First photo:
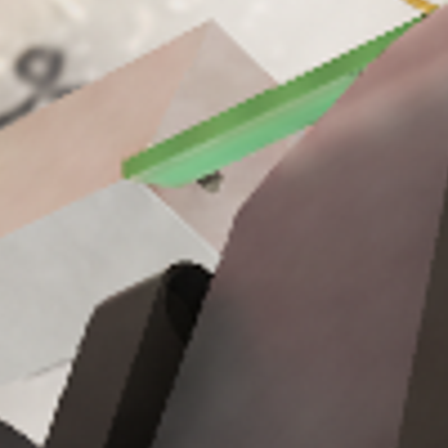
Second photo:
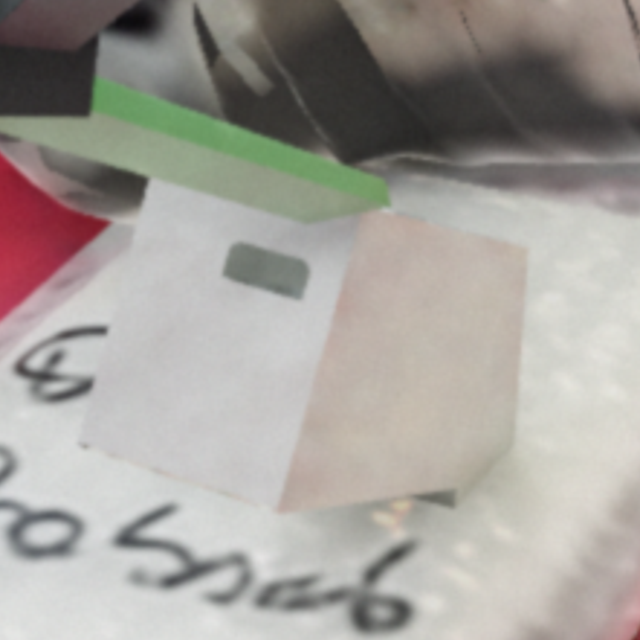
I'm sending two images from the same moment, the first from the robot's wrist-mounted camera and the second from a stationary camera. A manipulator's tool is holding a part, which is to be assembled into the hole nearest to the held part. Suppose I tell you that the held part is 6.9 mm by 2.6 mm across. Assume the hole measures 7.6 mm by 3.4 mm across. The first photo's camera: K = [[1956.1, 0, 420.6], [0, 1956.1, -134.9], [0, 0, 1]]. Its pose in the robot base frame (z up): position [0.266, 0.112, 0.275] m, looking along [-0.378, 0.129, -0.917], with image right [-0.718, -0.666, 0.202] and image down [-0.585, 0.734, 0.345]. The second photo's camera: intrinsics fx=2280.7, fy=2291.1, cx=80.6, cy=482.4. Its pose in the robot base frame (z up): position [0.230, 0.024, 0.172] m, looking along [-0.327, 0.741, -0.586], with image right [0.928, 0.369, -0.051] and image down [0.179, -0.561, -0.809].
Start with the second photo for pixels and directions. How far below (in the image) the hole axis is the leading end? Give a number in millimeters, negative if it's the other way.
-7
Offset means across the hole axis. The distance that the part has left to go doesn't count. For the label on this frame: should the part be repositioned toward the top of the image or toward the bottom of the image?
Bottom
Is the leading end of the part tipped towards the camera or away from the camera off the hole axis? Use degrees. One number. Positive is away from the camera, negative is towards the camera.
0.8
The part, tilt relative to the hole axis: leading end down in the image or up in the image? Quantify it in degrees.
Down, 0.9°
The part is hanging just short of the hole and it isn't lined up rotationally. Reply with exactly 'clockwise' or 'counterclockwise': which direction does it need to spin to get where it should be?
clockwise
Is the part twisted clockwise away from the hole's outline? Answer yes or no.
No
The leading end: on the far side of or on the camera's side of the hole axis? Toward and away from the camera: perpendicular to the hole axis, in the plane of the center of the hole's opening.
Camera's side
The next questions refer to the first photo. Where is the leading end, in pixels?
(143, 177)
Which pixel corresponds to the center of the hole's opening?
(197, 166)
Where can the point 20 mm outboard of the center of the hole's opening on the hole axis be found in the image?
(314, 111)
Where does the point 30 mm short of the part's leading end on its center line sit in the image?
(323, 90)
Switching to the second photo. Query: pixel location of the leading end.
(353, 200)
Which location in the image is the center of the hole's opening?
(266, 270)
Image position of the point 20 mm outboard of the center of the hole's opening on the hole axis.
(180, 257)
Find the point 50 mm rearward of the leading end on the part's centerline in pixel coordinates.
(131, 128)
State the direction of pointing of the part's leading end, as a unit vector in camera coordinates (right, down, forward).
[0.39, -0.02, 0.92]
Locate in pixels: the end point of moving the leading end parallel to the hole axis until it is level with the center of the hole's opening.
(357, 201)
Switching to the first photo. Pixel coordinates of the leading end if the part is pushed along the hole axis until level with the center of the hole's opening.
(137, 180)
